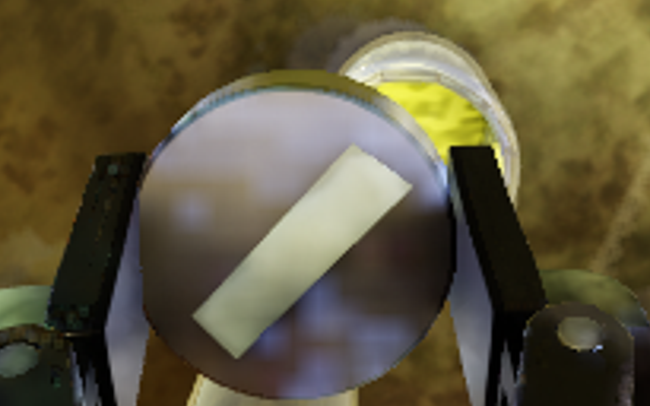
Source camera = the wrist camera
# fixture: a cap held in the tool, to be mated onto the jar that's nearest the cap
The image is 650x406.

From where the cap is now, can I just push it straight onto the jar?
Not yet. Move the cap 17.6 mm to the right and 1.0 mm toward the bottom of the picture. Then slide it straight on.
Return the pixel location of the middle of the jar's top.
[410, 183]
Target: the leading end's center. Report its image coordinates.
[299, 222]
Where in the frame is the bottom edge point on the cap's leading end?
[301, 368]
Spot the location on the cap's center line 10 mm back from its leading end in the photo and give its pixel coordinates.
[296, 242]
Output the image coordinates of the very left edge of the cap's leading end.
[142, 223]
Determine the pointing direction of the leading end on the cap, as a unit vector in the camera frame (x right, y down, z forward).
[-0.03, -0.20, 0.98]
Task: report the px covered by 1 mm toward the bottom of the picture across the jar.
5.5
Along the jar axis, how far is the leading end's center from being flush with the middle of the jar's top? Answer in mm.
Hard to tell when looking along the axis: roughly 21 to 39 mm. A side view would help.
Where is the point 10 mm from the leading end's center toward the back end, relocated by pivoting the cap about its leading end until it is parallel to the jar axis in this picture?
[294, 240]
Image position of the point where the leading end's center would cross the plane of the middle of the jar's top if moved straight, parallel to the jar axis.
[311, 177]
